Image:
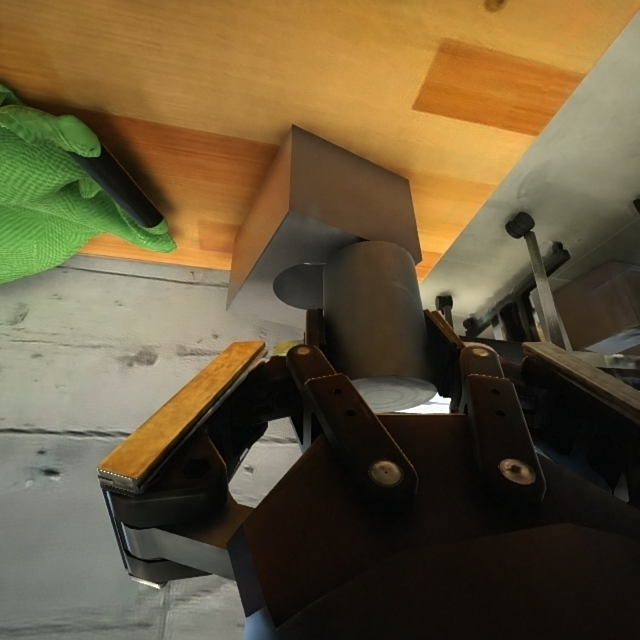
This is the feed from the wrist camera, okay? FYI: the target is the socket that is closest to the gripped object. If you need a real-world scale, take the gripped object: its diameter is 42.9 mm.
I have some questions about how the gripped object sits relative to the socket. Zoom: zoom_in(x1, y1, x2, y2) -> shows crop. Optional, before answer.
zoom_in(210, 90, 570, 450)
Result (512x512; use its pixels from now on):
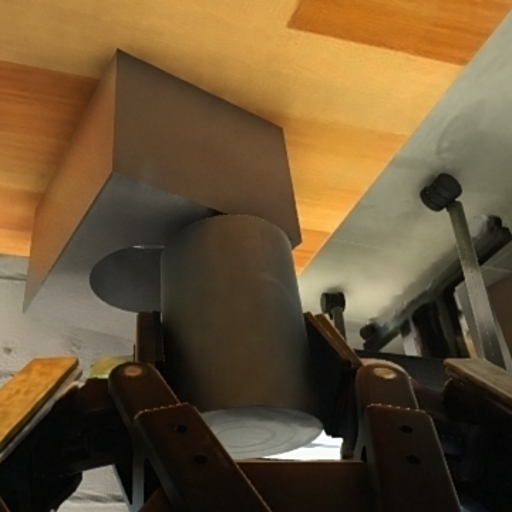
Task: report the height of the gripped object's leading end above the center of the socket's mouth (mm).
3.4
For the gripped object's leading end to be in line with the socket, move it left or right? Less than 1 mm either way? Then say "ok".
Left
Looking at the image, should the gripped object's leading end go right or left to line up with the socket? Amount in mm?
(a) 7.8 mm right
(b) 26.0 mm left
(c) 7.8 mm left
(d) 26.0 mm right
b
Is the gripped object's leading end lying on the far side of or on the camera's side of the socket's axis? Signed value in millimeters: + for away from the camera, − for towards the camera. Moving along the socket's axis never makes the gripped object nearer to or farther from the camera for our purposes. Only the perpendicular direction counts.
-17.6
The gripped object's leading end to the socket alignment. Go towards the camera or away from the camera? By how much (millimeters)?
17.6 mm away
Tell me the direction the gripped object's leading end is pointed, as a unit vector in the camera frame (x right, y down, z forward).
[-0.01, -0.86, 0.51]
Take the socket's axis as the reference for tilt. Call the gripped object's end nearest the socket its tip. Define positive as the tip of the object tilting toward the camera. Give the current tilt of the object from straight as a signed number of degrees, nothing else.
-2
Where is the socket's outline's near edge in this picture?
[145, 245]
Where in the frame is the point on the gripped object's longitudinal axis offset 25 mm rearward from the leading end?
[231, 323]
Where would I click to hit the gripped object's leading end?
[225, 258]
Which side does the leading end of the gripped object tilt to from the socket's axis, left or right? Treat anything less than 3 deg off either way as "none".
none
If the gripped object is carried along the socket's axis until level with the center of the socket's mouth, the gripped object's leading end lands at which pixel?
[224, 250]
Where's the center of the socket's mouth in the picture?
[151, 282]
